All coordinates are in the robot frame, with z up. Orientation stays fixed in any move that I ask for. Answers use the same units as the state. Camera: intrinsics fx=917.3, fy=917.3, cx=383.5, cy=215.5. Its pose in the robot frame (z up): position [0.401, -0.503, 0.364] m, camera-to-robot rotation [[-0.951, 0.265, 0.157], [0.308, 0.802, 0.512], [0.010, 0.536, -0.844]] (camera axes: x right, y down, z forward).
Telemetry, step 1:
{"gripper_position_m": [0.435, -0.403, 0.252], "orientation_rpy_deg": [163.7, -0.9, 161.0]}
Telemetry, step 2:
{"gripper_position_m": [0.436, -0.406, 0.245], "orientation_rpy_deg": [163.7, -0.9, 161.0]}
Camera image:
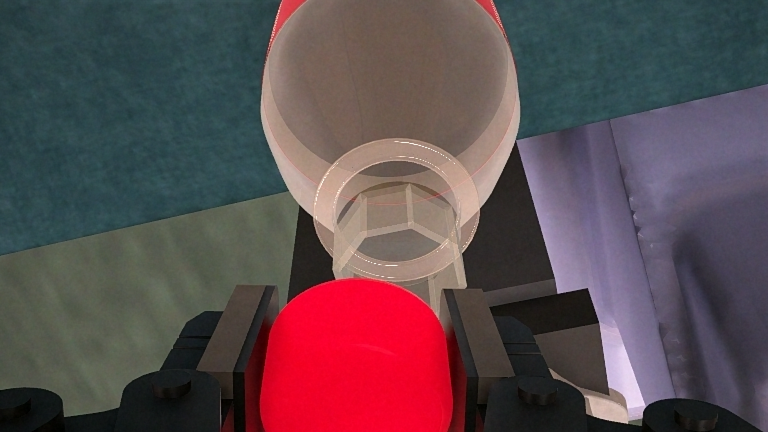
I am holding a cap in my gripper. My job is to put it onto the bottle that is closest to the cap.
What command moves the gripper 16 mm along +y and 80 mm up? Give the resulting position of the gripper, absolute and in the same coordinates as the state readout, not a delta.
[0.436, -0.390, 0.325]
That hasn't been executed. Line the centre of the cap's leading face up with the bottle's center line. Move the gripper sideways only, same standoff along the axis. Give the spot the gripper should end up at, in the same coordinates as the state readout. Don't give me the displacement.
[0.428, -0.406, 0.245]
